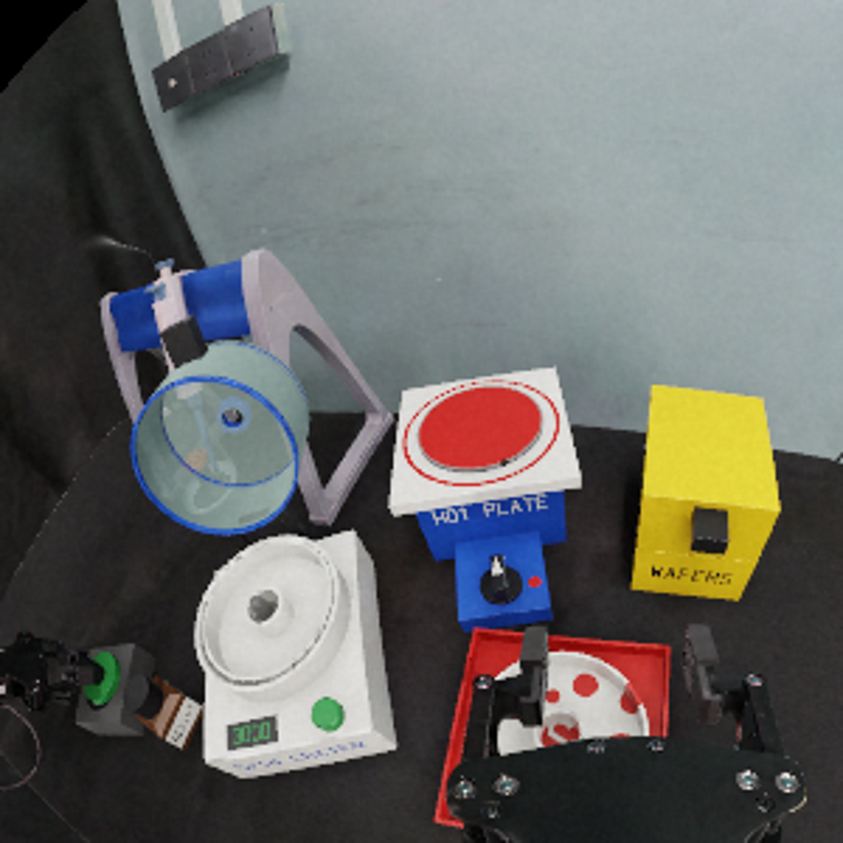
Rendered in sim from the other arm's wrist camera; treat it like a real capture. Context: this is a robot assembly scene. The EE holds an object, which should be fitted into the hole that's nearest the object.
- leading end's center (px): (104, 679)
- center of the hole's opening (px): (101, 684)
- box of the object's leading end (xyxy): [89, 655, 120, 704]
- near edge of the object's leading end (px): (117, 687)
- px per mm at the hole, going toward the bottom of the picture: 0.9
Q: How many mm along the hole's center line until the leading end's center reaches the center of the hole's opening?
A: Unclear from this far: about 0 to 45 mm. A closer look would settle it.
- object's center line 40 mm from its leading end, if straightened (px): (77, 661)
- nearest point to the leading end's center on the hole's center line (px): (98, 682)
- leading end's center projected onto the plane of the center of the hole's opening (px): (107, 681)
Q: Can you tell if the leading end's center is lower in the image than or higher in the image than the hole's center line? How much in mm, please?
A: Hard to tell from this view: somewhere between 14.0 mm higher and 1.0 mm higher. I'd look again from closer, or from another side.
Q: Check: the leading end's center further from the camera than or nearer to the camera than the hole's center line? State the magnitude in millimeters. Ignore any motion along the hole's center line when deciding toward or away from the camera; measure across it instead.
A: Can't tell exactly from this view: probably between 24.0 mm nearer and 2.0 mm nearer. A closer look or another angle would help.
